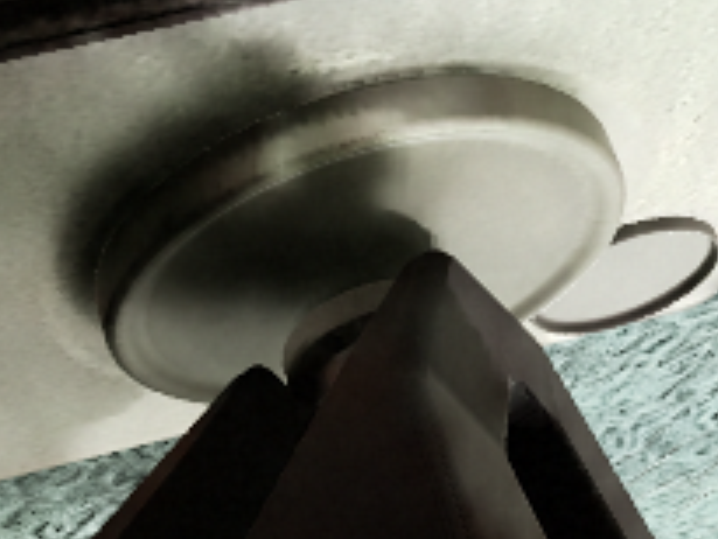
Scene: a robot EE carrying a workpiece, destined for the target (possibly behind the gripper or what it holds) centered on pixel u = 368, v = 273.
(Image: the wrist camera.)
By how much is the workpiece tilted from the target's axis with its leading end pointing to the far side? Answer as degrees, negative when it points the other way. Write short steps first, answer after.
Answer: Leading end at (378, 336)
10 mm back along its center line: (408, 435)
If it were straight, that would be at (413, 442)
The difference has a component of 6.4 px to the near side
At about 4.47 px/mm, that's 6.4 / 4.47 = 1.4 mm
Its rear end leans asin(1.4 / 10) = 8° that way, so its leading end points to the far side
So: 8

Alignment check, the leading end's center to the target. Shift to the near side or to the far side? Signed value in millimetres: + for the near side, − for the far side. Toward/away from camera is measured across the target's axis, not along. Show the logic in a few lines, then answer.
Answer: Leading end at (378, 336), target at (368, 273)
Gap along the axis ≈ 4.6 mm
Pushed straight on, it lands at (362, 290)
Its miss has a component of 13.8 px to the far side
Scale that way ≈ 5.2 px/mm
Offset = 13.8 / 5.2 = 2.7 mm
So: 2.7
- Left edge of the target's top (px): (112, 359)
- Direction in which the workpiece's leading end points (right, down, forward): [-0.24, -0.78, 0.58]
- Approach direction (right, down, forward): [-0.27, -0.85, 0.45]
